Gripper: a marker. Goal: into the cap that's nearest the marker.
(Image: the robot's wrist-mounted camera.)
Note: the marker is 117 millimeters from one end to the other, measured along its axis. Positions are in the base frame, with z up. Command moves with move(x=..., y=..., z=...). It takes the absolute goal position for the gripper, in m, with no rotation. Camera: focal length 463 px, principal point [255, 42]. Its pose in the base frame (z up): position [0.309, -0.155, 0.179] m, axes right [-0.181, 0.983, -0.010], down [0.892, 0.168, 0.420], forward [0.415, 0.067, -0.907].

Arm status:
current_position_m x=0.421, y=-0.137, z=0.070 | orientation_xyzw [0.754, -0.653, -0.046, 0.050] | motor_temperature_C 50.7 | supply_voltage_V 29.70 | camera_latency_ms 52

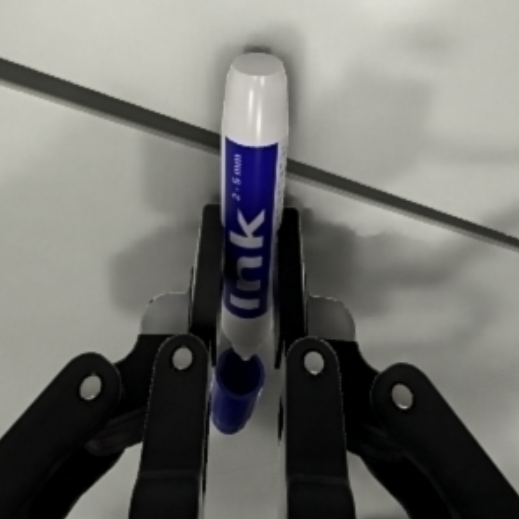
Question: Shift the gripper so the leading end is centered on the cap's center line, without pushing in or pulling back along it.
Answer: move(x=0.421, y=-0.137, z=0.070)
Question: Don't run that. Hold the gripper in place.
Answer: move(x=0.421, y=-0.137, z=0.070)
